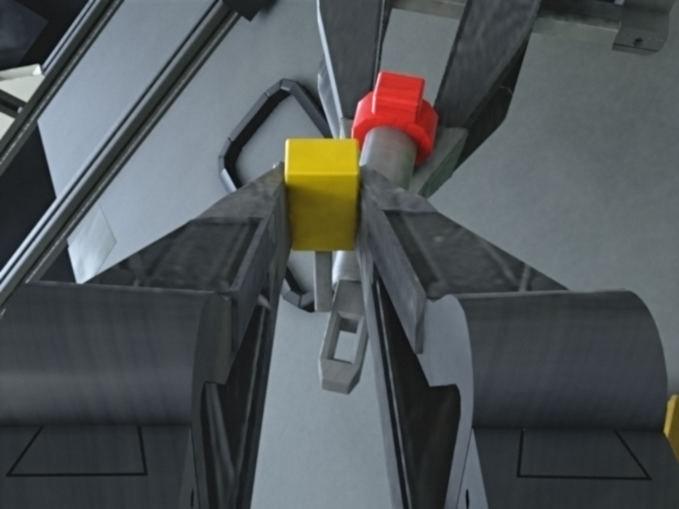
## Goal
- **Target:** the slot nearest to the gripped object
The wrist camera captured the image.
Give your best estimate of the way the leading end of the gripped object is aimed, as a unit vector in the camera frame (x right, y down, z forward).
[-0.01, 0.56, 0.83]

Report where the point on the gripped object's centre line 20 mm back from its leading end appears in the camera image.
(323, 251)

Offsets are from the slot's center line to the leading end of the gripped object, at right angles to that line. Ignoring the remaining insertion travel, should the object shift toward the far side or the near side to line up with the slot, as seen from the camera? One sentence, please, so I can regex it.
It should shift toward the near side.

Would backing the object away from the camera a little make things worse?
Yes

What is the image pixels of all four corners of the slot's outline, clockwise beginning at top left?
(339, 313), (361, 318), (351, 361), (329, 356)

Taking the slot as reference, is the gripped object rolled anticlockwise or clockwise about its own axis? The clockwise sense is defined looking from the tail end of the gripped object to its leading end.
anticlockwise

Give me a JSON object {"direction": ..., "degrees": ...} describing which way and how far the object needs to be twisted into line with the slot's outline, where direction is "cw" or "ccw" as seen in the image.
{"direction": "cw", "degrees": 12.6}

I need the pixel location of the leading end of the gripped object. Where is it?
(323, 305)

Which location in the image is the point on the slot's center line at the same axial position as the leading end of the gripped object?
(345, 334)

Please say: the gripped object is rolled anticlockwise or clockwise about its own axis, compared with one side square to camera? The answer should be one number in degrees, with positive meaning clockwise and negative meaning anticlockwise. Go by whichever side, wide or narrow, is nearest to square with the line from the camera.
0.5

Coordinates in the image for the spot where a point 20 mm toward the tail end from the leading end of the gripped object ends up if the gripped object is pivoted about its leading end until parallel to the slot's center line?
(323, 259)

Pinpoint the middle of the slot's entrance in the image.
(345, 337)

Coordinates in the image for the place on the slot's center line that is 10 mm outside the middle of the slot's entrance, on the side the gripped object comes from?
(346, 316)

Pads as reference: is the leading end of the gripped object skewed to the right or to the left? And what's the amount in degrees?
right, 1.4°

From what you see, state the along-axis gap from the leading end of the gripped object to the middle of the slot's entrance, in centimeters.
0.2 cm

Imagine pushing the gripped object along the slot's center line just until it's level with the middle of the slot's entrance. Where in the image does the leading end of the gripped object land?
(323, 308)

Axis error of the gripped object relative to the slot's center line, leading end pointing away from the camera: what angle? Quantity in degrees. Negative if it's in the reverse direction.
-4.8

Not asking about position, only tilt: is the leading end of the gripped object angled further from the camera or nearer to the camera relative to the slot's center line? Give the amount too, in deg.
nearer, 4.8°
